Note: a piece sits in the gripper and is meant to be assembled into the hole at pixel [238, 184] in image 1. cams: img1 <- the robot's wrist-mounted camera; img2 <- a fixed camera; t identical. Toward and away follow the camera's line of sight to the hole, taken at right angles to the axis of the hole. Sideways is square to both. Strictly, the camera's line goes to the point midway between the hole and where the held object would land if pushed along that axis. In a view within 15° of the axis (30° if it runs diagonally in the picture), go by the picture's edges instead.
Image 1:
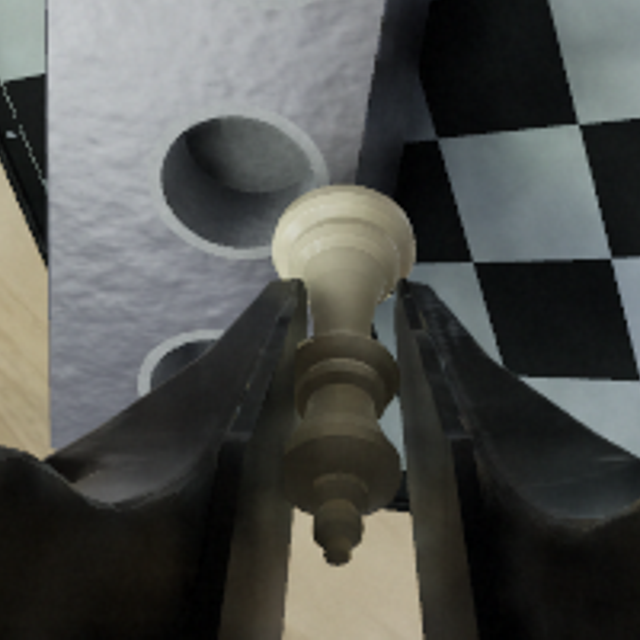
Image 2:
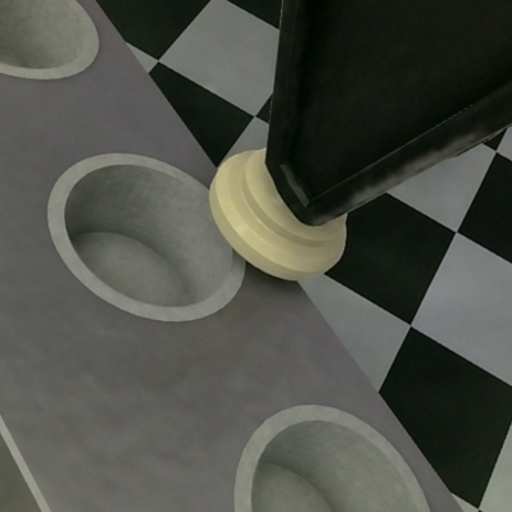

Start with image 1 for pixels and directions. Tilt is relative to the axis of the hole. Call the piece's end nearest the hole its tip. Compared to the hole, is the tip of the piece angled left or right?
Left.

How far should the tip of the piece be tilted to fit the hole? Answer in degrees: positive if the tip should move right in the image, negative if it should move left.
+2°

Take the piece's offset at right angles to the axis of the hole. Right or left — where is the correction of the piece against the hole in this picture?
Left

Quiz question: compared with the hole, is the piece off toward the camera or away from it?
Away from it

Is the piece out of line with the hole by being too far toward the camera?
No
